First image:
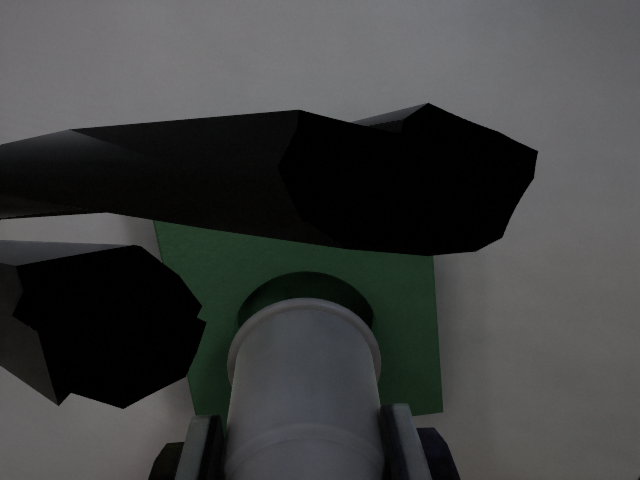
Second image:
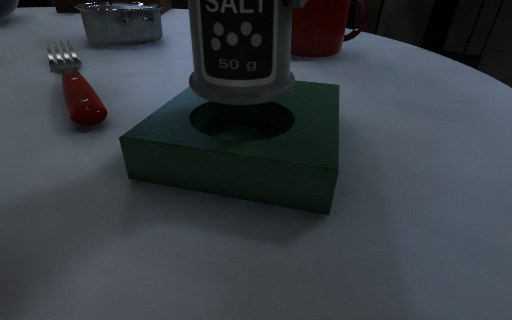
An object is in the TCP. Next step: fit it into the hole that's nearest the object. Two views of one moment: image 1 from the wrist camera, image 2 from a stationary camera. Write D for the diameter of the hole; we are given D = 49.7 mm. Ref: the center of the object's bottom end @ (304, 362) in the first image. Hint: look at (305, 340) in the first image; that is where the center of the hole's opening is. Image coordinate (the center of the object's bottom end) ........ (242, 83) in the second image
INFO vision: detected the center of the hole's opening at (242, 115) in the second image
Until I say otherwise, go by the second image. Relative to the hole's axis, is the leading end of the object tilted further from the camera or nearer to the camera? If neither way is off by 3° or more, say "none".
further
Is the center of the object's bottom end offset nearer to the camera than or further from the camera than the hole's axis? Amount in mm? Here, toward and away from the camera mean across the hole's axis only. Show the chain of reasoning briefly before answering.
The second image: leading end at (242, 83), hole at (242, 115)
The first image: leading end at (304, 362), hole at (305, 340)
Let g be the gap along the axis, d the offset away from the second image's camera, and s the offset to the right in the second image
s ≈ -0.2 mm
In the second image it looks 14.3 mm out along the axis: 0.92 g + 0.4 d = 14.3
In the first image it looks 6.5 mm out along the axis: 0.46 g - 0.82 d - 0.34 s = 6.5
Solving: g = 15.2 mm, d = 0.7 mm
Final answer: further, 0.7 mm
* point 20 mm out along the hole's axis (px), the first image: (306, 371)
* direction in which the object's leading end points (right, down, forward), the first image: [-0.03, -0.36, 0.93]
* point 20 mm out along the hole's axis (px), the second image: (243, 73)
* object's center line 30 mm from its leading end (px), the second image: (240, 10)
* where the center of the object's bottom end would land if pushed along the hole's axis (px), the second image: (242, 115)
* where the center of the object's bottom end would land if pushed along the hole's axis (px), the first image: (304, 339)
